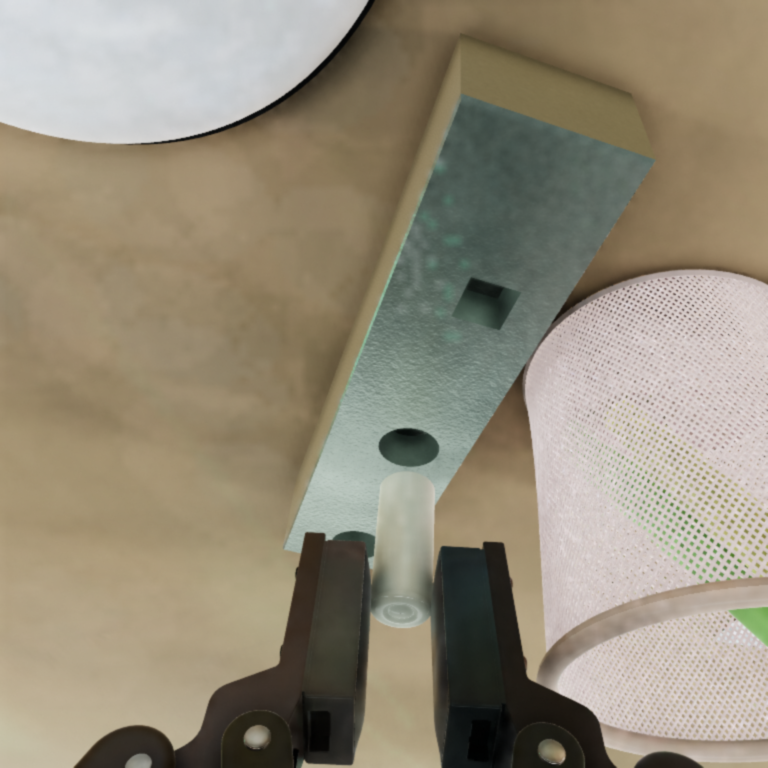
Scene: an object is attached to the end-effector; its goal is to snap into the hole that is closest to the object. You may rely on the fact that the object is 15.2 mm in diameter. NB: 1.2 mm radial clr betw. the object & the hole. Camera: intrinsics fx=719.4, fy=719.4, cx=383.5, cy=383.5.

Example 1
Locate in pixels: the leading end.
(407, 489)

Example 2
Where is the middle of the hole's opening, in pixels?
(408, 448)

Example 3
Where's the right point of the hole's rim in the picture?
(439, 450)

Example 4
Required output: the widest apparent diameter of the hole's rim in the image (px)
61

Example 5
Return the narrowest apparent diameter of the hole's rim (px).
38

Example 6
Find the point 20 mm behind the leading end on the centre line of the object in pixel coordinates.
(404, 548)

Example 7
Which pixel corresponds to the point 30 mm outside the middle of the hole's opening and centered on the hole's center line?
(403, 537)

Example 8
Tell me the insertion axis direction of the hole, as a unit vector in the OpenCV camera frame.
[0.07, -0.72, 0.69]

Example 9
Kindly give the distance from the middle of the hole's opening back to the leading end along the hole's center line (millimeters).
13

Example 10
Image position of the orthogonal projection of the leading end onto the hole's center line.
(406, 485)

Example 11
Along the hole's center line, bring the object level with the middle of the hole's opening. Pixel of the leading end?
(409, 451)

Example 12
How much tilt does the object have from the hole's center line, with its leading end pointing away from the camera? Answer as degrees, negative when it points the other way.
5

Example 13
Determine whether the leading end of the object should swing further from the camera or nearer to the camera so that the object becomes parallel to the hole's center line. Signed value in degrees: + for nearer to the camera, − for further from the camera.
5

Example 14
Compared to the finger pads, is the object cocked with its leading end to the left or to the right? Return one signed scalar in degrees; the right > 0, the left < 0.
2

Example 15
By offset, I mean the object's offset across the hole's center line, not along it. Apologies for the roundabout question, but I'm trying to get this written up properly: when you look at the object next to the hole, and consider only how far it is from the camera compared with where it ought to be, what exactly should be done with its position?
Move it closer to the camera

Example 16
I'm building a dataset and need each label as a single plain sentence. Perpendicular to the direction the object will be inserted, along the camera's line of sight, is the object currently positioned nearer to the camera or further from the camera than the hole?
It is positioned further from the camera.

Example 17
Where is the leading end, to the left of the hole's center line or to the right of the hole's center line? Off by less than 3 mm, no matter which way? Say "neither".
neither
